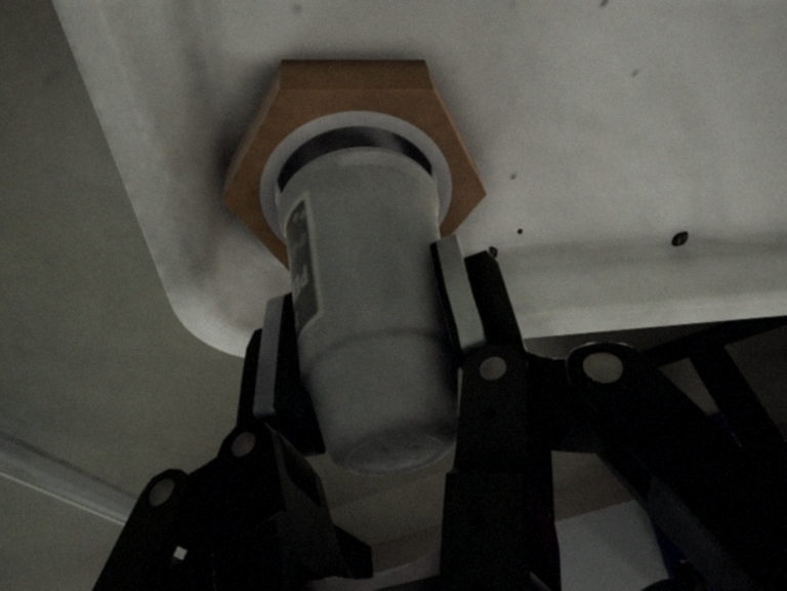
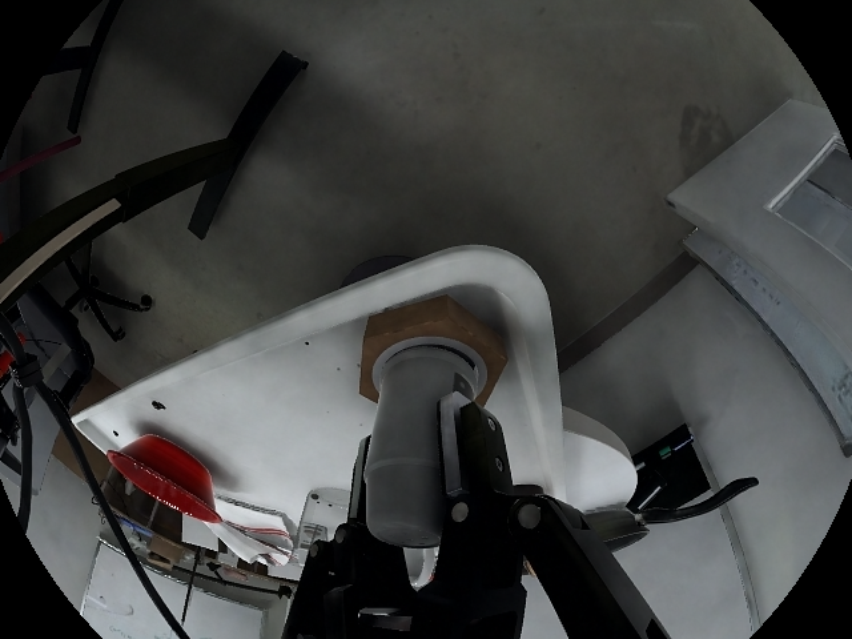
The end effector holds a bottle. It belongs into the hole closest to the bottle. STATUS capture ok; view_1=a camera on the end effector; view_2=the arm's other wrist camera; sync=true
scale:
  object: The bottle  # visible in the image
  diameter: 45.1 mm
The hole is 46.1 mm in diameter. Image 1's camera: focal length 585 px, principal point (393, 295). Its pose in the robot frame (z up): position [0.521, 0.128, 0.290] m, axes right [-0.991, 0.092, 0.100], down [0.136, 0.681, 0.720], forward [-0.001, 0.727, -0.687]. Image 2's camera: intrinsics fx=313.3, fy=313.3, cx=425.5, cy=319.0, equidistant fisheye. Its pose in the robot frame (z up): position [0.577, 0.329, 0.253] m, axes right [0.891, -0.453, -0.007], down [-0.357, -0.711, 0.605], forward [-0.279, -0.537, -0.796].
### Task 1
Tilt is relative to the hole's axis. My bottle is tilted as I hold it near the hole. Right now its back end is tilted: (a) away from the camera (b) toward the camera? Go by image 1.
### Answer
a
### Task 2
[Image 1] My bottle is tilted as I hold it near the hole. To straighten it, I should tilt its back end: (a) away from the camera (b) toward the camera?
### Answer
b
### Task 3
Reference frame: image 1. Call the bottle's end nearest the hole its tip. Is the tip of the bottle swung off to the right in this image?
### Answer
No.
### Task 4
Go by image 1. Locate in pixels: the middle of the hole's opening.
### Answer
(357, 198)
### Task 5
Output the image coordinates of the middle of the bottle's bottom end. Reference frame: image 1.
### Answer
(359, 209)
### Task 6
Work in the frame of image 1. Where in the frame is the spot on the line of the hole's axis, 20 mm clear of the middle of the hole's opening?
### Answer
(361, 245)
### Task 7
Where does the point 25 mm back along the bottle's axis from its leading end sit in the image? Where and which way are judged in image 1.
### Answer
(369, 278)
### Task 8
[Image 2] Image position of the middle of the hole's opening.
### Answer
(429, 380)
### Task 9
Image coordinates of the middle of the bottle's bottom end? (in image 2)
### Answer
(428, 384)
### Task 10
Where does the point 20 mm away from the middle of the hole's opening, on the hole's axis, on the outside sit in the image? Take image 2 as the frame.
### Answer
(429, 414)
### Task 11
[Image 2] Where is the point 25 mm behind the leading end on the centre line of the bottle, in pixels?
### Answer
(423, 426)
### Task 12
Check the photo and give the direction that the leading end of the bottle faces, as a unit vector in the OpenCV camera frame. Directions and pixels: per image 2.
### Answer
[0.09, -0.52, 0.85]
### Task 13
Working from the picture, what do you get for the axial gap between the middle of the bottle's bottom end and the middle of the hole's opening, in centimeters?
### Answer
0.37
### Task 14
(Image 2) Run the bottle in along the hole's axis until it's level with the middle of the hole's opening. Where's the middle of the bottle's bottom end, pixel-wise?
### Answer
(428, 378)
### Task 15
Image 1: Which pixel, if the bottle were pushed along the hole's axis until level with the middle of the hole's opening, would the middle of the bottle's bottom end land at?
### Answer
(358, 201)
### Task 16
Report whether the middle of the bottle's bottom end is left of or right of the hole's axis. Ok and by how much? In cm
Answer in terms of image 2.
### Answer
0.06 cm left
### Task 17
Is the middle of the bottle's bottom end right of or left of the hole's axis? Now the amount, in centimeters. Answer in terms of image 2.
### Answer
0.06 cm left
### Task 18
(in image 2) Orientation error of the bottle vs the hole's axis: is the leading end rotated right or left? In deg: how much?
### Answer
5° right
